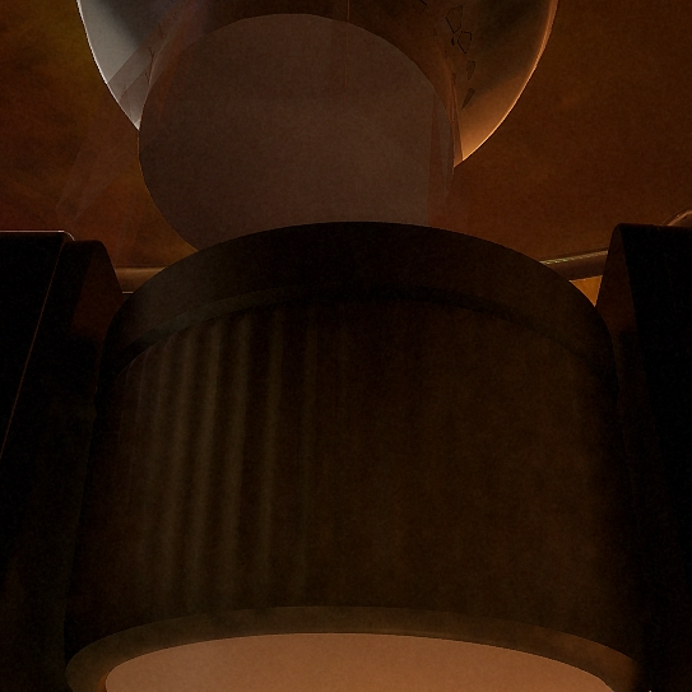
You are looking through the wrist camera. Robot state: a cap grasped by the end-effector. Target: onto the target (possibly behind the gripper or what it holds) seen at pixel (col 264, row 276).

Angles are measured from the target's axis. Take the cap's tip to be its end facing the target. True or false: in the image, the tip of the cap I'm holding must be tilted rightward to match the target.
True
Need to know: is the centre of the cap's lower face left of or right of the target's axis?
Right
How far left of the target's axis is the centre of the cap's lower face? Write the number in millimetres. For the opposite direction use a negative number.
-6.5
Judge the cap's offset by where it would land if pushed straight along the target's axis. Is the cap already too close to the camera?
No
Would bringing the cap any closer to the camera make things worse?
No
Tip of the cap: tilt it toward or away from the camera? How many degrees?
Away, 12.5°
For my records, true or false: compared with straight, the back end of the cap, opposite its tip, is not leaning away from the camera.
False
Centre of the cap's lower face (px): (353, 388)
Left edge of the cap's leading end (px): (98, 375)
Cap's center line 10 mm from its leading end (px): (352, 531)
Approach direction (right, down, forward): [0.07, -0.68, 0.73]
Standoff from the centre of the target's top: 5.2 mm
